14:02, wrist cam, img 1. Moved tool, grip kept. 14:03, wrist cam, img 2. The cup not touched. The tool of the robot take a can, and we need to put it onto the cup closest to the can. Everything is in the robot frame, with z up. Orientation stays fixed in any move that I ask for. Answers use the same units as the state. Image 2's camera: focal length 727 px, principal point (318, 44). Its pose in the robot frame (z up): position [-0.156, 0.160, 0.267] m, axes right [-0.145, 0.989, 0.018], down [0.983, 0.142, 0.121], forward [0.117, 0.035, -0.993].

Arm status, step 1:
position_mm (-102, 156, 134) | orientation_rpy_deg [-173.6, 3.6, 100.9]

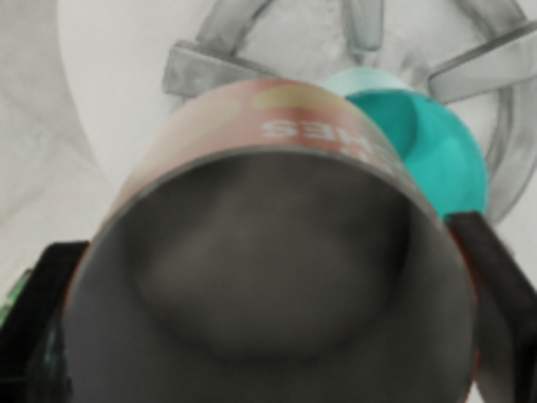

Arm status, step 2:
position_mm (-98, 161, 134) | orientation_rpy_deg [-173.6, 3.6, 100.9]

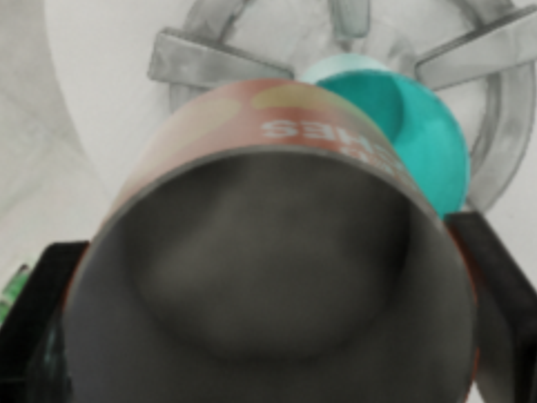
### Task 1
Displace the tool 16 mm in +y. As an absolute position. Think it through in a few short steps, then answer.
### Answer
Now at (-98, 161, 134)
Move by (0, 16, 0)
x: -98 + 0 = -98
y: 161 + 16 = 177
z: 134 + 0 = 134
Answer: (-98, 177, 134)
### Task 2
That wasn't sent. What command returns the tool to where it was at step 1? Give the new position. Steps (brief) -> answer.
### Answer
Now at (-98, 161, 134)
Move by (-4, -5, 0)
x: -98 - 4 = -102
y: 161 - 5 = 156
z: 134 + 0 = 134
Answer: (-102, 156, 134)
